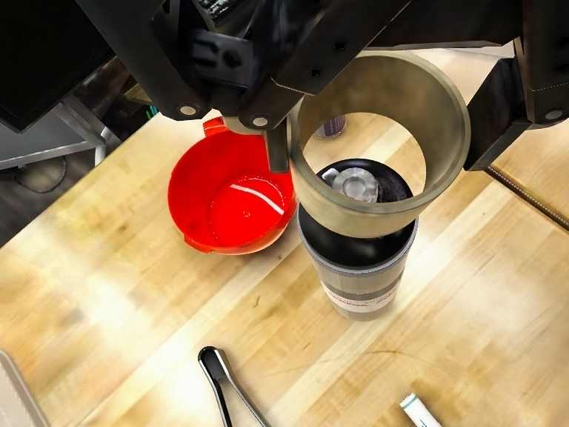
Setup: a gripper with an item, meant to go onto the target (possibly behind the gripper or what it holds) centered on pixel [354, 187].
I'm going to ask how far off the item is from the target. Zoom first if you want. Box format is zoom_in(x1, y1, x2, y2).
zoom_in(270, 60, 490, 280)
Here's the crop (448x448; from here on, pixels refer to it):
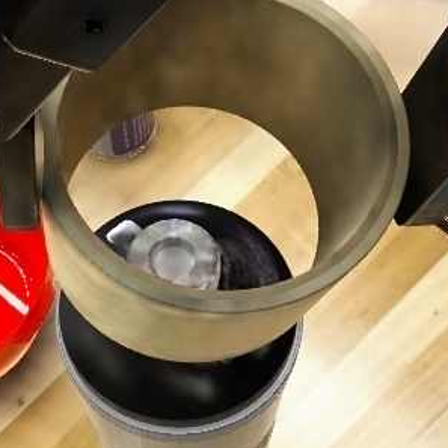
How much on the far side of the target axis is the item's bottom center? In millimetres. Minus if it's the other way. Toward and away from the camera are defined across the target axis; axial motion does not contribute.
-3.4
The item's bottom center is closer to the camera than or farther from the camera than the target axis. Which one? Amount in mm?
3.4 mm closer
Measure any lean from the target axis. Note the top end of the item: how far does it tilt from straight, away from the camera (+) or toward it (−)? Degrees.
-7°
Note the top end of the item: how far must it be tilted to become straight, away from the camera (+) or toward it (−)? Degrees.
7°
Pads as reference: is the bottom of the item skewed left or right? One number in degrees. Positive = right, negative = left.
2
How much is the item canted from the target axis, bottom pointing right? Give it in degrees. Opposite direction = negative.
-6
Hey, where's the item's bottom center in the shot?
(188, 222)
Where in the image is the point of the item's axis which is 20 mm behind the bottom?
(199, 188)
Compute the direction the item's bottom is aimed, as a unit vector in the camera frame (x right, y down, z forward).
[0.06, 0.24, 0.97]
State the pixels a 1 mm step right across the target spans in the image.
4.0
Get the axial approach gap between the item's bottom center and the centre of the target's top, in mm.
27.2
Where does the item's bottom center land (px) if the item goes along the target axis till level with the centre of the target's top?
(189, 270)
